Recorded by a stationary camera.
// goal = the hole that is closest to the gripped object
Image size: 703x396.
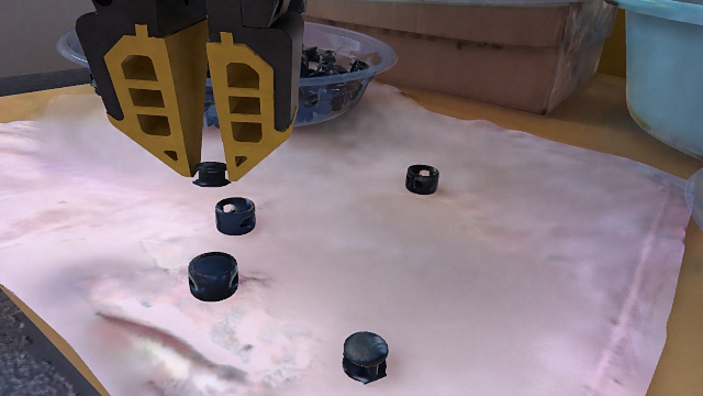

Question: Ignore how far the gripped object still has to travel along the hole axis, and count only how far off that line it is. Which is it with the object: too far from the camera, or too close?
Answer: Too close to the camera, 2 mm.

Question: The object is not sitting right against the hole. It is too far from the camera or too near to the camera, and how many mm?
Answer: Too near to the camera, by 2 mm.

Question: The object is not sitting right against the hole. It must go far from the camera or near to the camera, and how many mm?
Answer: Far from the camera, by 2 mm.

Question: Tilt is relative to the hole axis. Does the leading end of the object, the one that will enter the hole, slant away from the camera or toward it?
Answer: toward

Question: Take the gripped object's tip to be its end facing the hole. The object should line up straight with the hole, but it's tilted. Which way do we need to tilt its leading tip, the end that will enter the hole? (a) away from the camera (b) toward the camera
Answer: a

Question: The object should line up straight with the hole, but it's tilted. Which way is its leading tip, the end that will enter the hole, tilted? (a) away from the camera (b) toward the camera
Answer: b

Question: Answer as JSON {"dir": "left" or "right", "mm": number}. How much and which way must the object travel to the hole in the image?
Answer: {"dir": "right", "mm": 9}
